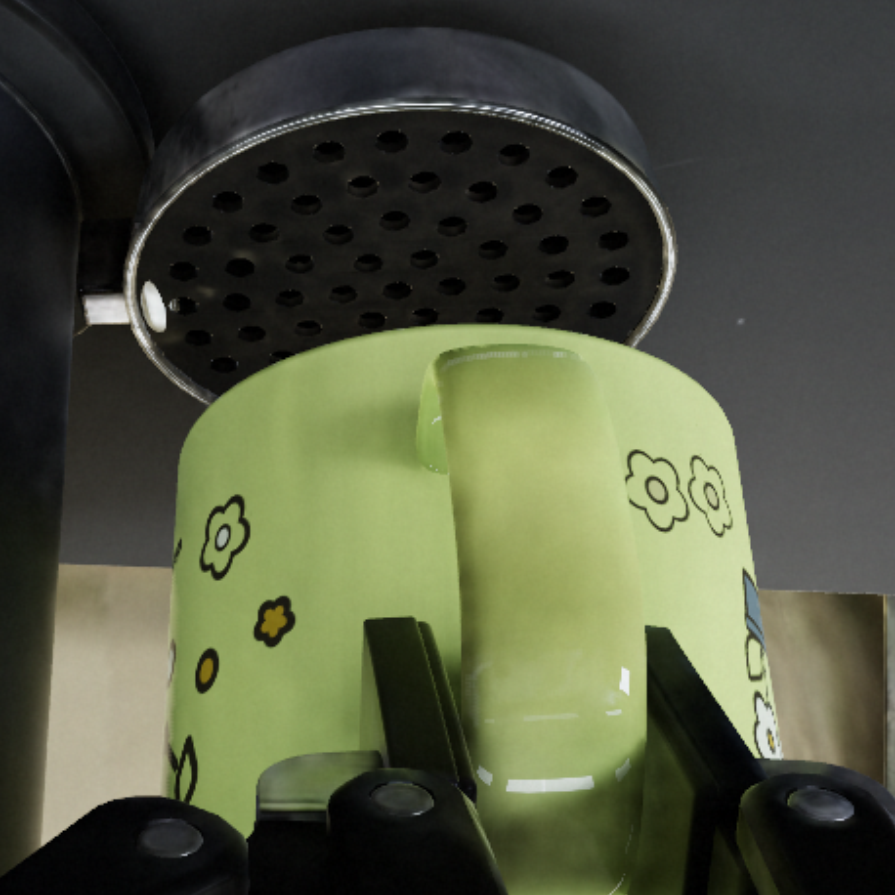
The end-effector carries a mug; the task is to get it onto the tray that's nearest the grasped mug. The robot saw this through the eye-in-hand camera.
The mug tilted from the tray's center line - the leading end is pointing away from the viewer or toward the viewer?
Toward
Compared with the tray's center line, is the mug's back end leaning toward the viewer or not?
No
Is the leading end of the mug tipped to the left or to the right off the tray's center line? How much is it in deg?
Right, 1°
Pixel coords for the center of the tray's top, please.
[374, 299]
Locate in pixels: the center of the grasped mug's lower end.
[451, 469]
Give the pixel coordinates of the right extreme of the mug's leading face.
[730, 458]
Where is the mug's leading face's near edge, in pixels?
[448, 318]
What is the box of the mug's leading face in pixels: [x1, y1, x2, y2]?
[180, 318, 732, 580]
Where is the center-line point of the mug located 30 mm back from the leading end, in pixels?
[458, 652]
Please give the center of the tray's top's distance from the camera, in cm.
26.1 cm
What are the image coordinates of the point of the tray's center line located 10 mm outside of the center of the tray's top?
[377, 349]
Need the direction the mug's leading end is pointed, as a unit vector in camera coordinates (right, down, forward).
[0.01, -0.90, 0.45]
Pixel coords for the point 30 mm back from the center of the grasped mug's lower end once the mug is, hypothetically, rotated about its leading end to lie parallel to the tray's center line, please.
[464, 649]
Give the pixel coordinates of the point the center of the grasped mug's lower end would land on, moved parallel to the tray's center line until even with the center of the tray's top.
[438, 292]
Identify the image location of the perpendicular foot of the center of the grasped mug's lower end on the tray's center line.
[383, 475]
